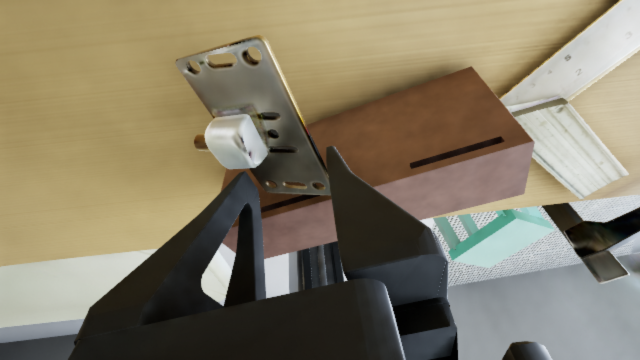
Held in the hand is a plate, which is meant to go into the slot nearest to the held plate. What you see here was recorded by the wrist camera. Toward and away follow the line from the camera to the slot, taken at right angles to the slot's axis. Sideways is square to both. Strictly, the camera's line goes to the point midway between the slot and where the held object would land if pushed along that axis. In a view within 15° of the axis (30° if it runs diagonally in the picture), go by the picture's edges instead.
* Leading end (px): (299, 193)
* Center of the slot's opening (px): (295, 199)
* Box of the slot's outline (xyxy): [260, 186, 333, 213]
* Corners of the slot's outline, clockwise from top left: (261, 207), (332, 186), (333, 191), (260, 213)
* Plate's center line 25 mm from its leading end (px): (278, 156)
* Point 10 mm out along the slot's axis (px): (287, 188)
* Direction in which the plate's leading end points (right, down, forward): [0.30, 0.65, 0.70]
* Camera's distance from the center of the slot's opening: 15.5 cm
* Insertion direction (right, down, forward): [0.36, 0.61, 0.70]
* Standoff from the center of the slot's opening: 10 mm
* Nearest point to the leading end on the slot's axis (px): (287, 188)
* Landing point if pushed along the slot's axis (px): (307, 205)
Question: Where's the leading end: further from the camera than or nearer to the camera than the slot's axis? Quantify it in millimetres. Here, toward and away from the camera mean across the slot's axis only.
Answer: Nearer, 8 mm
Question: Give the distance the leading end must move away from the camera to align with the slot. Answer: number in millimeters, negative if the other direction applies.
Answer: 8
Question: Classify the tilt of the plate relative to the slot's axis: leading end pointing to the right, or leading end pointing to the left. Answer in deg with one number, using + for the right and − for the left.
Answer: -4
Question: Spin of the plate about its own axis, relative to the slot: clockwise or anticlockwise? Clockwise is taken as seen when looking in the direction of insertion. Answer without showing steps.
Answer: Clockwise
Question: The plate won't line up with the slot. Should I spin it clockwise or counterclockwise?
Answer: Spin it 21° counterclockwise.
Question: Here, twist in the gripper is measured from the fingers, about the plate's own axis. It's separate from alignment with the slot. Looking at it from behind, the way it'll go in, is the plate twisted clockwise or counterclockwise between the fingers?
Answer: clockwise
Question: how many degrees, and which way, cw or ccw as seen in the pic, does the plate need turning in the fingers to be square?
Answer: 23° ccw
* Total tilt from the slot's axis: 4°
